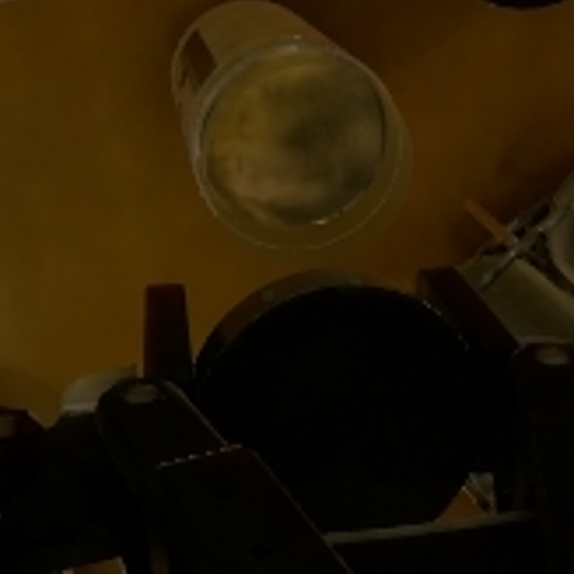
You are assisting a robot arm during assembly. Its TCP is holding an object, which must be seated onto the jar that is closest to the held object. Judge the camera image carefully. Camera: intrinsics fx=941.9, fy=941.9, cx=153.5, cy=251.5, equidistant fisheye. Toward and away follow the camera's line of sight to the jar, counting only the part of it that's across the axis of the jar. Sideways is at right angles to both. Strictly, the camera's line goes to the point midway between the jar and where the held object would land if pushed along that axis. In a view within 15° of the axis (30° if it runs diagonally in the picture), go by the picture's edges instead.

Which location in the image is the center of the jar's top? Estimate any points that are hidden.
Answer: (312, 169)
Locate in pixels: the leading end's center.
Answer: (325, 406)
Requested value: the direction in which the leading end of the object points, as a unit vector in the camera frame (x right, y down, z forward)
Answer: [-0.05, -0.19, 0.98]
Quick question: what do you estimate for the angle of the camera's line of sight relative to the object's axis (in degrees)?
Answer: 24 degrees
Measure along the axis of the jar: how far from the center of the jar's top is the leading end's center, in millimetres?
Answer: 39.7 mm
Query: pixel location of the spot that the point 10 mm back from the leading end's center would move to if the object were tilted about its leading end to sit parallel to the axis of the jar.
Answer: (339, 440)
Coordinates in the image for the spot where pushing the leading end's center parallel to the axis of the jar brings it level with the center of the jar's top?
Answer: (282, 299)
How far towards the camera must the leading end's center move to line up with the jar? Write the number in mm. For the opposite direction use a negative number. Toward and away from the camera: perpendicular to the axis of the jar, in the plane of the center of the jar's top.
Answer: 20.9
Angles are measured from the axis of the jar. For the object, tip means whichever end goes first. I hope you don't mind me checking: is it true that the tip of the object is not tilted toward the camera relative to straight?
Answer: Yes
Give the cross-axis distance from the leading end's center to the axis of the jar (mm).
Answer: 26.7 mm
